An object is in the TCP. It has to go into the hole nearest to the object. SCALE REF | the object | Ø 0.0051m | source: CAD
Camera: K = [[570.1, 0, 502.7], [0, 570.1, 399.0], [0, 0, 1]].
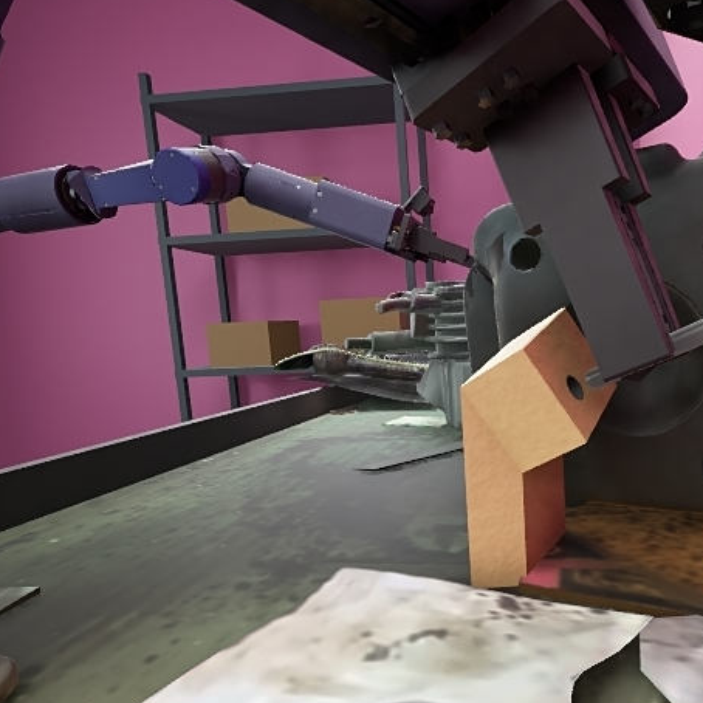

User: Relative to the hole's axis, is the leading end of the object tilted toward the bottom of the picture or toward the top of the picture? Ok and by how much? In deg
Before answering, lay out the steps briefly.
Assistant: Leading end at [590, 381]
20 mm back along its center line: [665, 348]
If it were straight, that would be at [662, 342]
The difference has a component of 6.5 px toward the bottom of the picture
At about 4.5 px/mm, that's 6.5 / 4.5 = 1.4 mm
Its back end leans asin(1.4 / 20) = 4° that way, so its leading end points toward the top of the picture
=> up, 4°

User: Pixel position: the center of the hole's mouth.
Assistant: [574, 387]

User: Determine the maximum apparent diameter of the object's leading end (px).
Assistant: 21 px

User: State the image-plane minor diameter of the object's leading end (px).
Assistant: 9 px

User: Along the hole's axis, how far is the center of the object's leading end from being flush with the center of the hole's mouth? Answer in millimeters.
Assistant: 4.5 mm

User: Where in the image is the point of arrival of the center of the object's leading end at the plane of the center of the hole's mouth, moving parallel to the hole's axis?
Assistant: [575, 389]

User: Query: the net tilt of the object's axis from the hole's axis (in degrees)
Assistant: 4°
